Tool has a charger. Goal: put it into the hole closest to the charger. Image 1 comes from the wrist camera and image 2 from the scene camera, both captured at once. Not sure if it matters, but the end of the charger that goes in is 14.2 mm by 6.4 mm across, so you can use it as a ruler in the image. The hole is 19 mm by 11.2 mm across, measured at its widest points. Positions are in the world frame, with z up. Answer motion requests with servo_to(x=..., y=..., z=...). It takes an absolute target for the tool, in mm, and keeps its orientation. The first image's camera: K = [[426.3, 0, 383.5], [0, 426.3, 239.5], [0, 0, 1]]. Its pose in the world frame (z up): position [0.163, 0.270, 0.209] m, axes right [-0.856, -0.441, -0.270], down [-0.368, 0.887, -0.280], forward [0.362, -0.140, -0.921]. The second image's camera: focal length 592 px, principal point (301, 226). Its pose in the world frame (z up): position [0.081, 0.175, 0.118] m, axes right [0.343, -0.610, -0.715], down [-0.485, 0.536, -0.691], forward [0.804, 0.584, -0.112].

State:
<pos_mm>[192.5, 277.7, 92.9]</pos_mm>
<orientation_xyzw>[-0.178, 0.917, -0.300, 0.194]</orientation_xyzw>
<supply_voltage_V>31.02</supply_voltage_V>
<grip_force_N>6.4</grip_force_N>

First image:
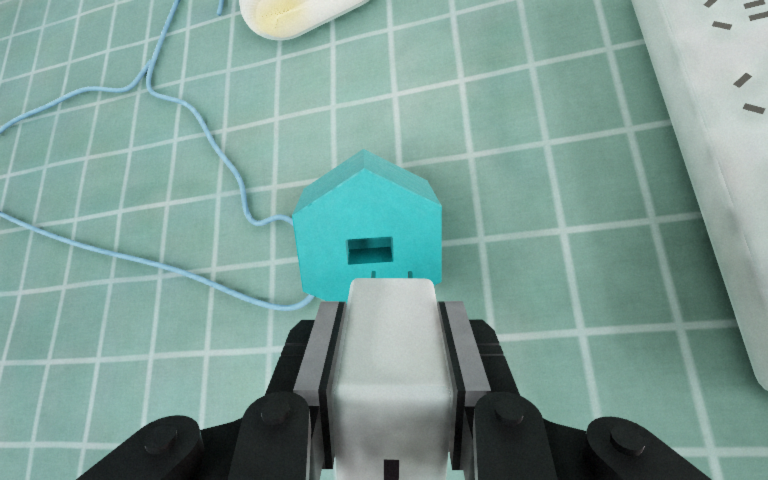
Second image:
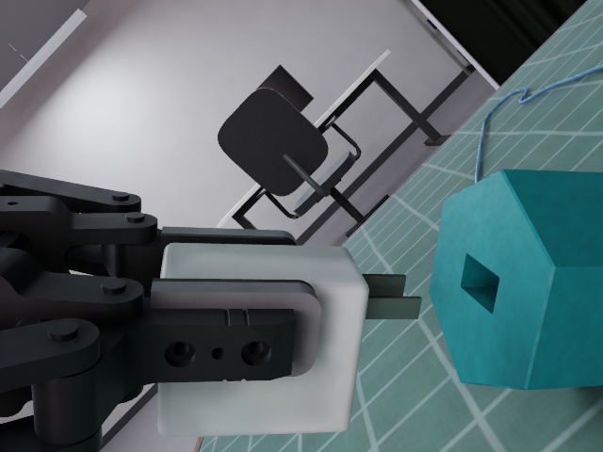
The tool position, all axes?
[192.5, 277.7, 92.9]
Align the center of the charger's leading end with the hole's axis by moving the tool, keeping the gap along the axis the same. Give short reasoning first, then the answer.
Now at [192.5, 277.7, 92.9]
Move by [6.0, 3.2, 2.3]
x: 192.5 + 6.0 = 198.5
y: 277.7 + 3.2 = 280.9
z: 92.9 + 2.3 = 95.2
Answer: servo_to(x=198.5, y=280.9, z=95.2)
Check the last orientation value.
[-0.178, 0.917, -0.300, 0.194]
